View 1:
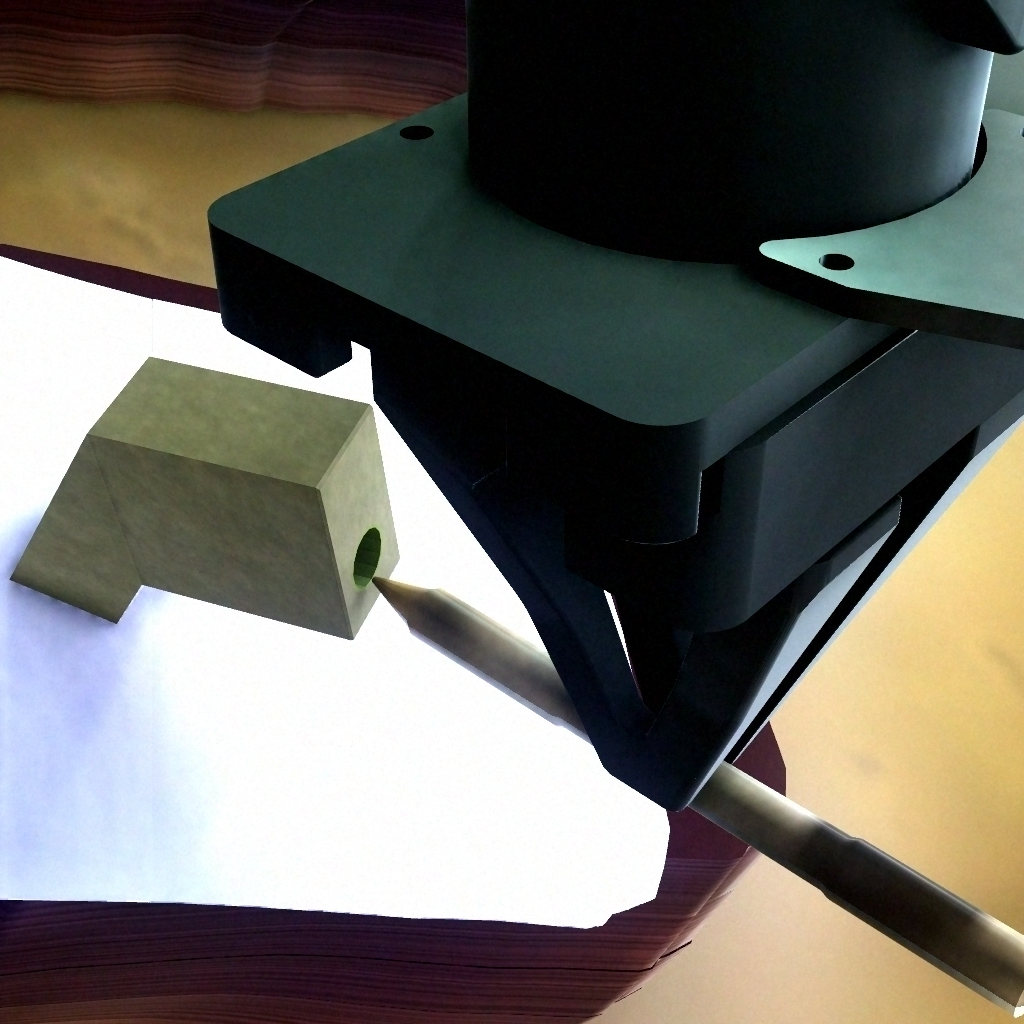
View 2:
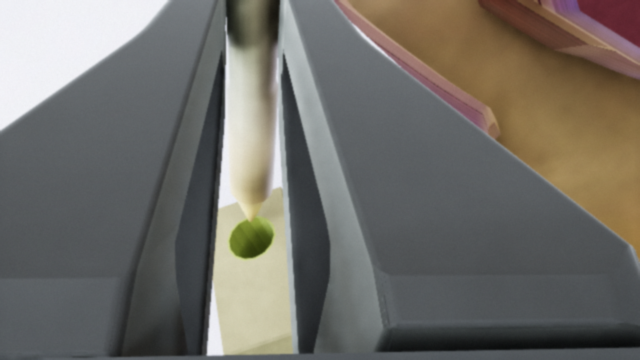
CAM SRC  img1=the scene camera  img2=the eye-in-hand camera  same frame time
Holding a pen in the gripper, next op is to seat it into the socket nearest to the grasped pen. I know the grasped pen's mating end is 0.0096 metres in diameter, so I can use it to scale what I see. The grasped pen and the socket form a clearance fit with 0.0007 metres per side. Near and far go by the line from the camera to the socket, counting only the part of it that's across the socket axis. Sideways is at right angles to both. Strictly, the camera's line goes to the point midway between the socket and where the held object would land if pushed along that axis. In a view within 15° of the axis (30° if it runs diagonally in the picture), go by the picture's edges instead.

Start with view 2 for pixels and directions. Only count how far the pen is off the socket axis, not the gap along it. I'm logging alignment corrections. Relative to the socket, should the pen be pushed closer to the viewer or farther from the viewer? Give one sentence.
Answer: It should be pushed closer to the viewer.
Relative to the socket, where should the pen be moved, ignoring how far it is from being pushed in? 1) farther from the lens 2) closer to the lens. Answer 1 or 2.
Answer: 2
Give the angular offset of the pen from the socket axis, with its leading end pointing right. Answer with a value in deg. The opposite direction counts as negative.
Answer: -18
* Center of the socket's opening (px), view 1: (367, 558)
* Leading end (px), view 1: (374, 579)
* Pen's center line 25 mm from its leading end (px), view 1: (479, 643)
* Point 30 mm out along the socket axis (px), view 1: (528, 598)
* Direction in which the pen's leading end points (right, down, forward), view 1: [-0.74, -0.41, 0.53]
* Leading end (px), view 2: (250, 219)
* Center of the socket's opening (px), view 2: (251, 237)
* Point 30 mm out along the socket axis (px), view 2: (199, 164)
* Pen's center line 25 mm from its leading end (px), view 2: (251, 153)
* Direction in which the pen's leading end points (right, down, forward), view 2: [-0.09, 0.59, 0.80]
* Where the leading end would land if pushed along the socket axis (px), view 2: (252, 222)
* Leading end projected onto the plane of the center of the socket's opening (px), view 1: (368, 577)
